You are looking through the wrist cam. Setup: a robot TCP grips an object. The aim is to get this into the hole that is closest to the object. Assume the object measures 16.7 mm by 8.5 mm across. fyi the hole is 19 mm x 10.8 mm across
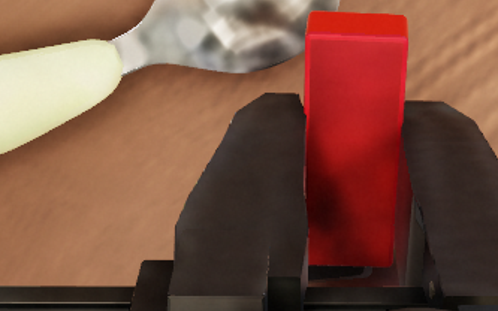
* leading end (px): (347, 252)
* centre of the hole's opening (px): (317, 262)
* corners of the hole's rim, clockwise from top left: (274, 250), (368, 239), (363, 274), (263, 285)
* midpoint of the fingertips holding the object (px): (351, 151)
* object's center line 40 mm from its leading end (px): (356, 69)
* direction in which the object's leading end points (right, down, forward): [-0.07, 0.87, 0.49]
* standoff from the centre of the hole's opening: 2.6 mm
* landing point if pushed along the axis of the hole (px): (350, 263)
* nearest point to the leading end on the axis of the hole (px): (314, 250)

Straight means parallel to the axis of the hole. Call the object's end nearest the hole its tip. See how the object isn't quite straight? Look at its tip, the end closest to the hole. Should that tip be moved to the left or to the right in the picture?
Right

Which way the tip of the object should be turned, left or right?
It should be turned to the right.

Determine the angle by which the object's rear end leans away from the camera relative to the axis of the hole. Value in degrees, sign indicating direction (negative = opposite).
-10

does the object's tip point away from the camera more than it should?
yes

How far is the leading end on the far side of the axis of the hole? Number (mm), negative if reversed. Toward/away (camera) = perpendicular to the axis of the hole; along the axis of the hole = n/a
-3.4

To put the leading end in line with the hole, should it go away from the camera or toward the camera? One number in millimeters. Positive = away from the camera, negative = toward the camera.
3.4

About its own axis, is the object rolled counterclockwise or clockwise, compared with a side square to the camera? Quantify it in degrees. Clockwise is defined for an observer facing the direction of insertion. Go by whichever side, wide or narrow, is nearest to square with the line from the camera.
0°

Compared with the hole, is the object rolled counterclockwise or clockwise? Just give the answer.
counterclockwise
